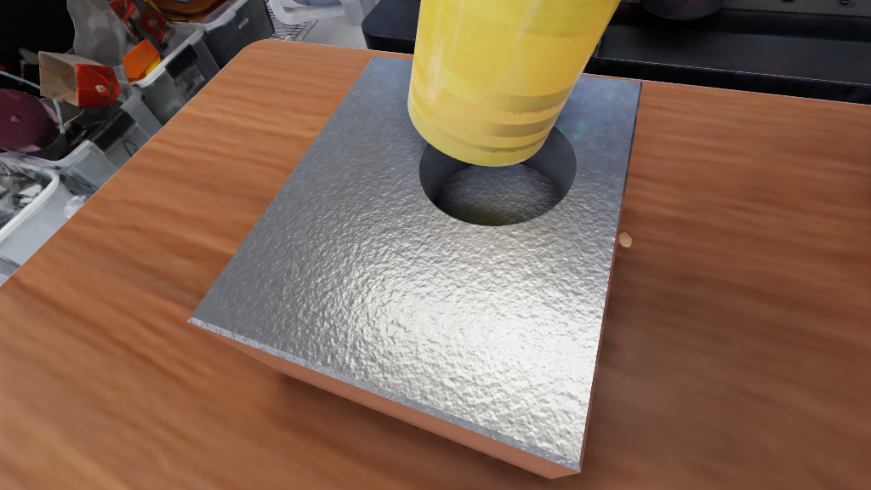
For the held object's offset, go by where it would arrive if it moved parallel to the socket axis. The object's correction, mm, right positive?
3.2 mm

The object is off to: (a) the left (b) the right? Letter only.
a

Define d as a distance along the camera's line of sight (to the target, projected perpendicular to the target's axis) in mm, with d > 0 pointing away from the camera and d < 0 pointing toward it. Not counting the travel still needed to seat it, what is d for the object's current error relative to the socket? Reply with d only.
8.6

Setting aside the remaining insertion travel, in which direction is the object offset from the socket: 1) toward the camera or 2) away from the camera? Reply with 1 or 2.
2

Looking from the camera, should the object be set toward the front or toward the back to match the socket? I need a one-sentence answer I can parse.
It should be set toward the front.

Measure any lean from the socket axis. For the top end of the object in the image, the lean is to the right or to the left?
right

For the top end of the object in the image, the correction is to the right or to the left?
left

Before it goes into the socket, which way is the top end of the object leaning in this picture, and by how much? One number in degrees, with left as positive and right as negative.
-18°
